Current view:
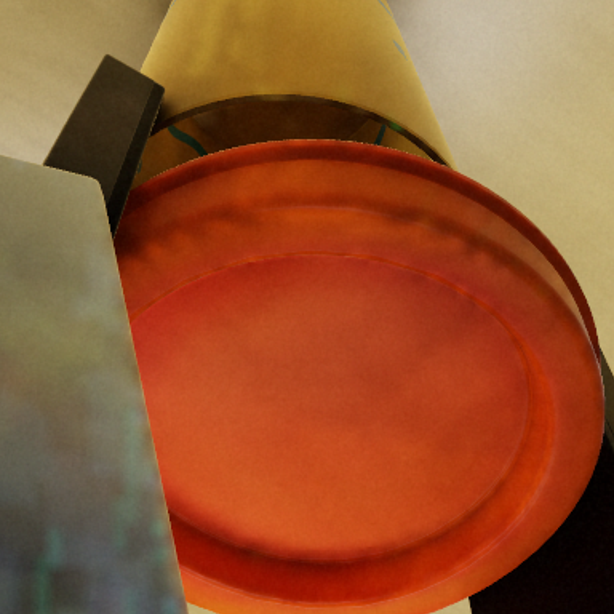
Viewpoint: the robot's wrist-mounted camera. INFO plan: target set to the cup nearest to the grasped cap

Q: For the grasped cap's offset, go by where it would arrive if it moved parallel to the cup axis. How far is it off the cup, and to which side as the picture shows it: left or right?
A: 2.0 mm to the right
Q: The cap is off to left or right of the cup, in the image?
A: Right
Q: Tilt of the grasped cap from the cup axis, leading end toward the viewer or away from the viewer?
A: Away
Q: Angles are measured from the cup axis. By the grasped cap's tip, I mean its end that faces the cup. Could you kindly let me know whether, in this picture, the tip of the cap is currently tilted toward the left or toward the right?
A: The tip is tilted toward the right.
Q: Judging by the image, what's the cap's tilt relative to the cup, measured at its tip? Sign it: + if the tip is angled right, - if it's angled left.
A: 3°
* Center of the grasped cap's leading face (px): (314, 389)
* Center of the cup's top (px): (281, 278)
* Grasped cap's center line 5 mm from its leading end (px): (316, 429)
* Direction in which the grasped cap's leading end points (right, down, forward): [-0.02, -0.50, 0.86]
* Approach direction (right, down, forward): [-0.08, -0.57, 0.82]
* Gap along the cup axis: 16.2 mm
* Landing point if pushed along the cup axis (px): (300, 276)
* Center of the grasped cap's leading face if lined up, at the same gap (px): (292, 391)
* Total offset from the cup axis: 2.0 mm
